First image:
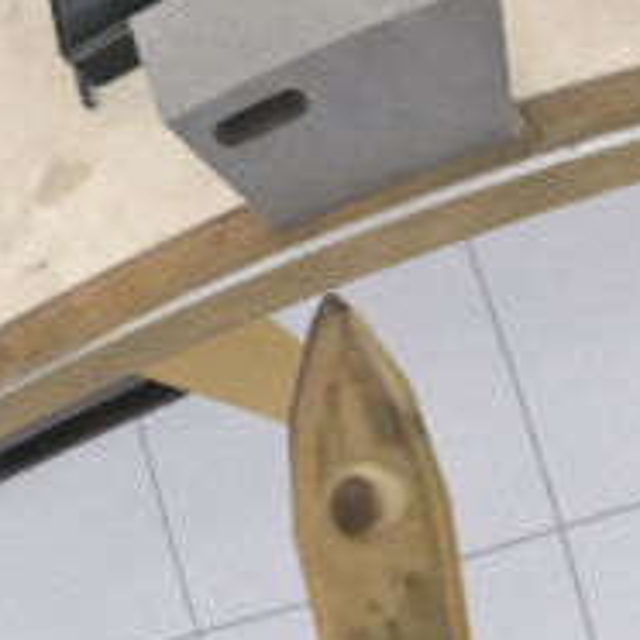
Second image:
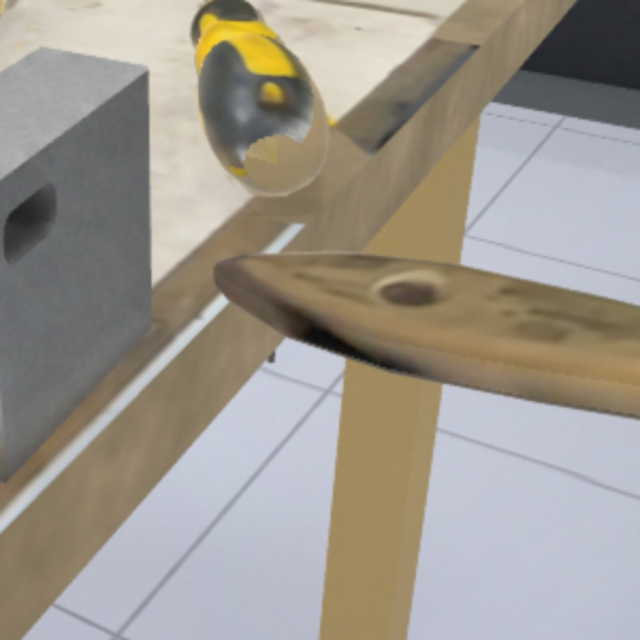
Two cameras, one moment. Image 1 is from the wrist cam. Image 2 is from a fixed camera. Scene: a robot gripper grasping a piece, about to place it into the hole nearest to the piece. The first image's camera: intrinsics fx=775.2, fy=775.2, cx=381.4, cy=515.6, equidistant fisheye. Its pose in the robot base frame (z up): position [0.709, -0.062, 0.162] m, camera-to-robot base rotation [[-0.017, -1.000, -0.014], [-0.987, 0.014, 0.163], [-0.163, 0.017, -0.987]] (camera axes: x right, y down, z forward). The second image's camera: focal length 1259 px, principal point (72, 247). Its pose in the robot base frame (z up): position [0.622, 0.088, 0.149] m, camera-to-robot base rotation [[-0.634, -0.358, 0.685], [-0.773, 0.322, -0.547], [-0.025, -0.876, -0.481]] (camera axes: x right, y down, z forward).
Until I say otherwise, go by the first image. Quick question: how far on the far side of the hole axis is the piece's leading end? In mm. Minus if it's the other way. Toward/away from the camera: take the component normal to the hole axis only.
0.4
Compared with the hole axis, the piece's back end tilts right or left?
left
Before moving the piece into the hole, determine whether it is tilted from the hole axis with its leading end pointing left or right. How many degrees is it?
9° right
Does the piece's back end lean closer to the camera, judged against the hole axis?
yes
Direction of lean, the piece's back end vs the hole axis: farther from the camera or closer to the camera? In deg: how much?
8° closer
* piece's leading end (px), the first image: (331, 297)
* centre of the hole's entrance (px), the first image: (261, 119)
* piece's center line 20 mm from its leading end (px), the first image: (354, 419)
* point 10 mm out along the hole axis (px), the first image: (279, 166)
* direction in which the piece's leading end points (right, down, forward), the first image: [-0.18, -0.97, 0.18]
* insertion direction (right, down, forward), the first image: [-0.35, -0.94, 0.04]
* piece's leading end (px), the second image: (217, 273)
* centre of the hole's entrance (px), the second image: (30, 223)
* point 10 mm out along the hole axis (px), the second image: (81, 236)
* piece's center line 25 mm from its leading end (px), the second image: (362, 301)
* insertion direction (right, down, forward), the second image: [-0.86, -0.23, 0.46]
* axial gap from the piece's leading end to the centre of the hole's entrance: 34.7 mm
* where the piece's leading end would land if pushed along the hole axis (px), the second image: (31, 224)
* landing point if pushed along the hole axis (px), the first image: (263, 119)
